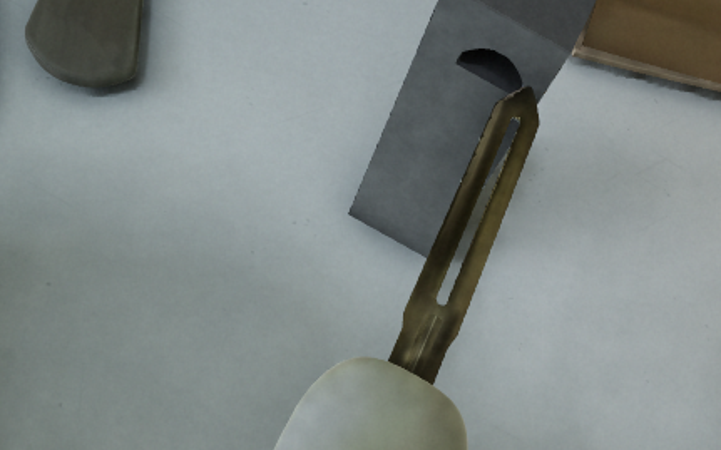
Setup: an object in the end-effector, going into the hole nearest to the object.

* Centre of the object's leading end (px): (529, 87)
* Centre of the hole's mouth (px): (493, 67)
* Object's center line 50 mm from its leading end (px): (443, 286)
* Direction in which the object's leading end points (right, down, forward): [0.39, -0.82, 0.43]
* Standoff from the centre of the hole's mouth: 1.1 mm
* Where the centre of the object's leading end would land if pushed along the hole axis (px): (531, 84)
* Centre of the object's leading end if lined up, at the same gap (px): (491, 70)
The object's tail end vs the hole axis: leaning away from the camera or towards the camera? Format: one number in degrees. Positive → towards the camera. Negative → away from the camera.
-7
